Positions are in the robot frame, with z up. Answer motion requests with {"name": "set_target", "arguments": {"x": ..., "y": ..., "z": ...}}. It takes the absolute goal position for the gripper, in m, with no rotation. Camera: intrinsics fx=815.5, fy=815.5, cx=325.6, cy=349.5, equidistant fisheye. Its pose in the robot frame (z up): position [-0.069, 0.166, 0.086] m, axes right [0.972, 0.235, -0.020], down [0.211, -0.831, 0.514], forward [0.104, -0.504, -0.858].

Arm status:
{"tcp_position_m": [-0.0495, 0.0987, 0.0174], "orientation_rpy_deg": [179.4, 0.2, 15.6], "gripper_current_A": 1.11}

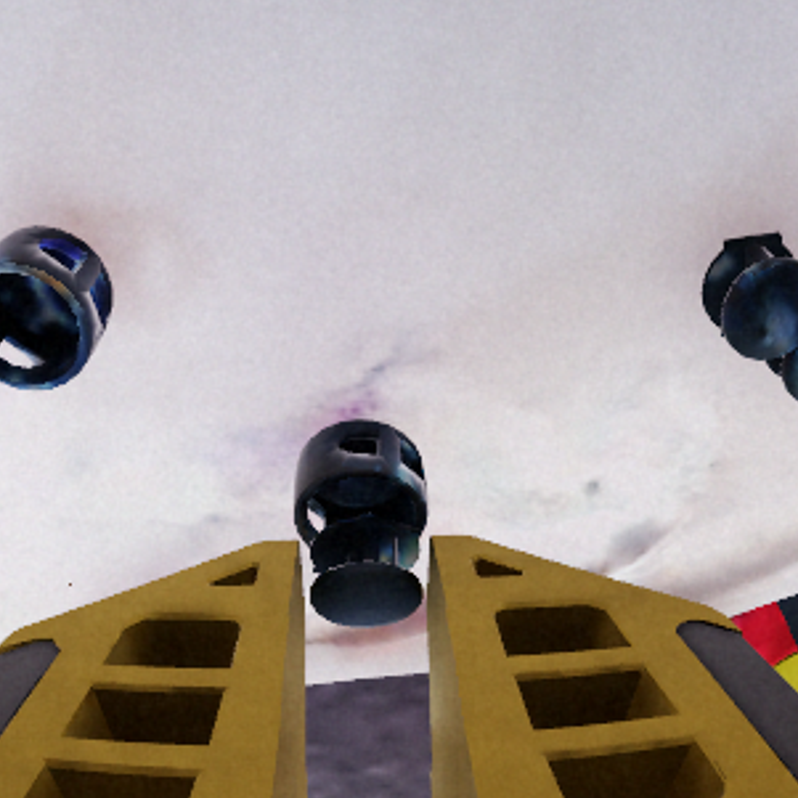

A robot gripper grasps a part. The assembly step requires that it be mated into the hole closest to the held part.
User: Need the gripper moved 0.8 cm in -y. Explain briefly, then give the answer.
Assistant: Now at [-0.0495, 0.0987, 0.0174]
Move by [0.0000, -0.0080, 0.0000]
x: -0.0495 + 0.0000 = -0.0495
y: 0.0987 - 0.0080 = 0.0907
z: 0.0174 + 0.0000 = 0.0174
Answer: {"name": "set_target", "arguments": {"x": -0.0495, "y": 0.0907, "z": 0.0174}}
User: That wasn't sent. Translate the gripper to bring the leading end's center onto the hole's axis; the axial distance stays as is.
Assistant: {"name": "set_target", "arguments": {"x": -0.0506, "y": 0.1011, "z": 0.0174}}
